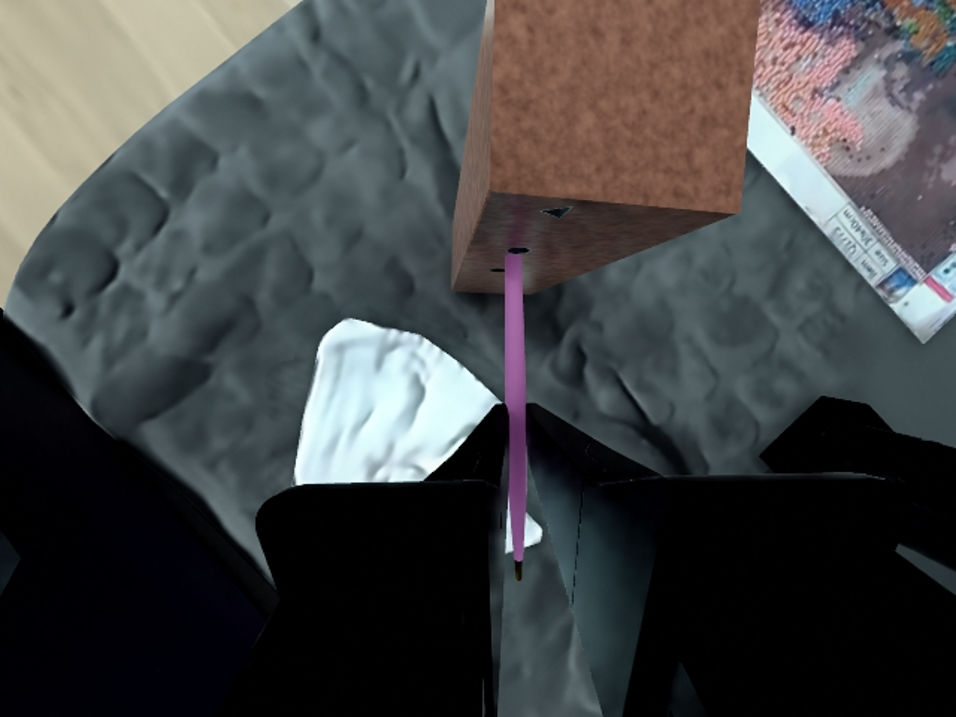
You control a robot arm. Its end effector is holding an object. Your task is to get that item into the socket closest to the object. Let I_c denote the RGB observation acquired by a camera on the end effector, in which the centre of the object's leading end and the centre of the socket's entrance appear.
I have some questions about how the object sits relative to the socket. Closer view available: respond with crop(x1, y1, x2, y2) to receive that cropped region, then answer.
crop(420, 220, 570, 370)
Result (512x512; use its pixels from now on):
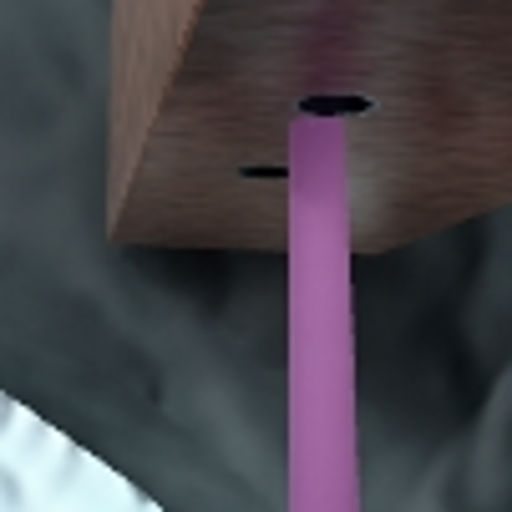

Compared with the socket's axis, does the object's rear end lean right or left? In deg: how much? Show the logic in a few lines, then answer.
Leading end at (316,120)
30 mm back along its center line: (322,429)
If it were straight, that would be at (306,431)
The difference has a component of 15.7 px right
At about 10.05 px/mm, that's 15.7 / 10.05 = 1.6 mm
Its rear end leans asin(1.6 / 30) = 3° that way, so its leading end points left
=> 3° right

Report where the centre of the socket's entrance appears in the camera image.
(334,105)

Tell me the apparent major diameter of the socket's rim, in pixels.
76

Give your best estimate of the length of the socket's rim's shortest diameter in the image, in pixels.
21

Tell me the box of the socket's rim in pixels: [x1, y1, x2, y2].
[296, 94, 373, 115]

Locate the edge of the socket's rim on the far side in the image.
(334,115)

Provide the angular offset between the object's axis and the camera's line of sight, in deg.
80

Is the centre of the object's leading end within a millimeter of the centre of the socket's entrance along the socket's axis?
Yes

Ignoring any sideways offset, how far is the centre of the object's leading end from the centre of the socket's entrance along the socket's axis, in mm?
0.8 mm

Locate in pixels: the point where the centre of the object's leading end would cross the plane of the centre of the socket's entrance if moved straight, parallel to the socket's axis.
(316,111)
